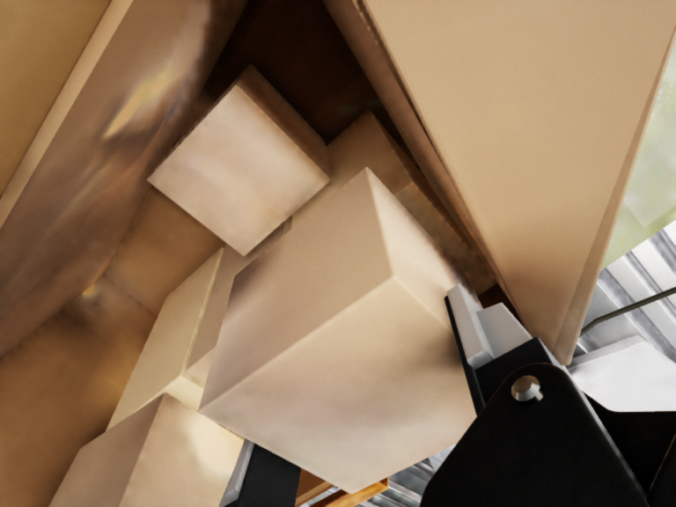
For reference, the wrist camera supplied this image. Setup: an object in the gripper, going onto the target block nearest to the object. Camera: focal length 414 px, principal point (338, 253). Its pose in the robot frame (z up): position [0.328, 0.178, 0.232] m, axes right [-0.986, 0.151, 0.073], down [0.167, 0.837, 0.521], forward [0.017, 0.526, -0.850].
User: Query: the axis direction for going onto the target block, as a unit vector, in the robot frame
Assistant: [0.00, 0.00, -1.00]
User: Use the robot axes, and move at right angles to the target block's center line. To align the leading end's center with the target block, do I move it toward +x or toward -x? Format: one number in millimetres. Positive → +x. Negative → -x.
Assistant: -15.1
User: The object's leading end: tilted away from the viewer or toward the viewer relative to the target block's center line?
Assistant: Toward
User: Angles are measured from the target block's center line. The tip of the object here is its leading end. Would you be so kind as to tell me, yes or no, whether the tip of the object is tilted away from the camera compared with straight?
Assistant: No
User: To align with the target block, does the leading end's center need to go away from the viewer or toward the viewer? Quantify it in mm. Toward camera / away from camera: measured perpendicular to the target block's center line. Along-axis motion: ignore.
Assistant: Away, 8.8 mm
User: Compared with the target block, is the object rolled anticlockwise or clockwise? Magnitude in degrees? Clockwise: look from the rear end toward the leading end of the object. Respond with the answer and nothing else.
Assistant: Anticlockwise, 1°
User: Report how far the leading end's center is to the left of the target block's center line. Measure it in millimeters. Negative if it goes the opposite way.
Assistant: 14.3
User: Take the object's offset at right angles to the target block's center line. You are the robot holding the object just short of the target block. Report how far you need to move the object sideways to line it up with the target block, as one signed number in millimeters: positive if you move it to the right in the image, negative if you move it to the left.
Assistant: +14.3 mm
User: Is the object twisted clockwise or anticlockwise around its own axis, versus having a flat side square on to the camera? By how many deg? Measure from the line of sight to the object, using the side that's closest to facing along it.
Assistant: Anticlockwise, 35°
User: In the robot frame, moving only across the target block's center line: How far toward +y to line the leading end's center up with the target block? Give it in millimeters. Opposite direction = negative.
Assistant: 7.3
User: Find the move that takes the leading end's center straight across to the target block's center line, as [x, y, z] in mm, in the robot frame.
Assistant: [-15.1, 7.3, 0.0]
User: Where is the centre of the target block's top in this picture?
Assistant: (394, 282)
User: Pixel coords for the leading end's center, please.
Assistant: (352, 275)
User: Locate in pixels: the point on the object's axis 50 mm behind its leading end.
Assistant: (366, 393)
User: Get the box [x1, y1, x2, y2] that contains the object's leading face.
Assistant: [234, 165, 467, 356]
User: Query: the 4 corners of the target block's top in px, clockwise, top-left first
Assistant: (287, 279), (411, 181), (496, 284), (382, 358)
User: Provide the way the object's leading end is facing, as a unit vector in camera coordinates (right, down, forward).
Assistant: [-0.04, -0.56, 0.83]
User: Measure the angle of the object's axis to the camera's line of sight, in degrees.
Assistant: 37°
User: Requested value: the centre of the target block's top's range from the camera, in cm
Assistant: 15.5 cm
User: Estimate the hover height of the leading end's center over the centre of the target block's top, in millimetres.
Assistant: 2.0 mm
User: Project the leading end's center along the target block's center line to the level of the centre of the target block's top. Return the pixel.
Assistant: (351, 272)
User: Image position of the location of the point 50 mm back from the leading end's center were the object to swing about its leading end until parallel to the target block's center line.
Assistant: (372, 387)
